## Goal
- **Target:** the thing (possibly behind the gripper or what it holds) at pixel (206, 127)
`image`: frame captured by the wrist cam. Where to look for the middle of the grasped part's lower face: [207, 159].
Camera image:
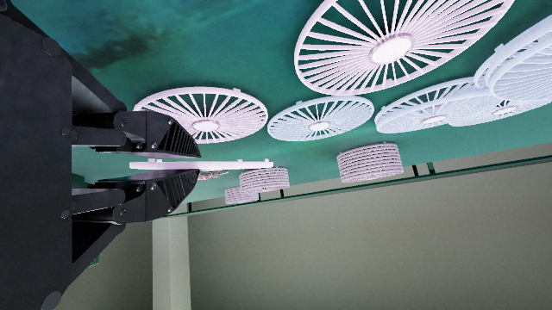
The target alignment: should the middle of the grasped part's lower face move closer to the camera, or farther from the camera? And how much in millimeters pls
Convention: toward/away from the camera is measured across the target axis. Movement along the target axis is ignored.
Unclear from this view: somewhere between 7.0 mm closer and 6.0 mm farther. A closer look or another angle would help.

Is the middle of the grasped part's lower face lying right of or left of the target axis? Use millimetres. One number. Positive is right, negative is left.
-0.7

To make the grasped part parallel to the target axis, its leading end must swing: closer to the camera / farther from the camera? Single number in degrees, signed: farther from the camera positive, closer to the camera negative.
14

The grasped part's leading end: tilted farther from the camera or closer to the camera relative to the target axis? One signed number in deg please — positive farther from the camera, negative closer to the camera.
-14

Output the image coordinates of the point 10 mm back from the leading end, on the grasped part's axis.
[207, 168]

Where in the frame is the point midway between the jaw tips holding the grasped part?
[184, 163]

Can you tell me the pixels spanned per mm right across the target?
0.9

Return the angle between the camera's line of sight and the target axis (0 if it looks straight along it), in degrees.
68 degrees

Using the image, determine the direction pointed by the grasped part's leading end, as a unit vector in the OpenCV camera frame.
[0.00, -1.00, 0.03]

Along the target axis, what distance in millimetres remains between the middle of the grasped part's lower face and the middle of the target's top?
37.9 mm

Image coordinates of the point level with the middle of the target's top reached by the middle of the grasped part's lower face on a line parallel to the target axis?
[205, 126]
